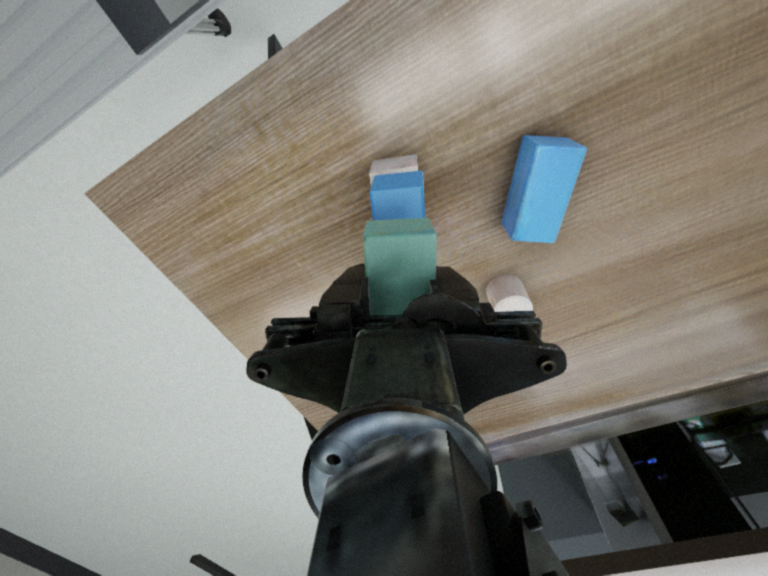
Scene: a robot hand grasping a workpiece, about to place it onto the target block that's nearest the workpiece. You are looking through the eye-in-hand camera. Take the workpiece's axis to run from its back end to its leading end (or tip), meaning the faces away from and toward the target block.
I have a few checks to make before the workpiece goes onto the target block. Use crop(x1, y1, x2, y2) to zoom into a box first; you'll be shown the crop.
crop(230, 130, 500, 400)
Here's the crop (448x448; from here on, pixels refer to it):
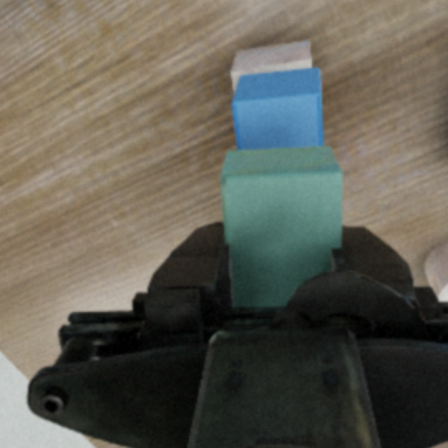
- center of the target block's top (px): (283, 184)
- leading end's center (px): (281, 247)
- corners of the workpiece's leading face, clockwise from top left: (226, 149), (330, 145), (330, 334), (238, 336)
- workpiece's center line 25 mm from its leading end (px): (281, 280)
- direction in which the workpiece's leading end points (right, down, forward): [0.04, -0.38, 0.92]
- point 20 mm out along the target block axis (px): (282, 211)
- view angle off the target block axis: 26.1°
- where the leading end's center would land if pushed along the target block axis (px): (283, 195)
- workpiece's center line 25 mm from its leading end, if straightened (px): (279, 296)
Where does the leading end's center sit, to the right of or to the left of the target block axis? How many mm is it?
right, 0.1 mm
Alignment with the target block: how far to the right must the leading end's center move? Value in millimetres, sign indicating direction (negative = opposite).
-0.1
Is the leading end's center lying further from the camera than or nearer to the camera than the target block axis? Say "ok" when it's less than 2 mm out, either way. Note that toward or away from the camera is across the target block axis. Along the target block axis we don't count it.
further
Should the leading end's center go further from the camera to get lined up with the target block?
no
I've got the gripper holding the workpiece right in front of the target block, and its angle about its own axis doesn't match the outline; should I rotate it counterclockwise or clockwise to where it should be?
Rotate it 2.8° counterclockwise.
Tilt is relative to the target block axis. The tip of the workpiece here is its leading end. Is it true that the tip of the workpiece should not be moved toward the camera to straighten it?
No
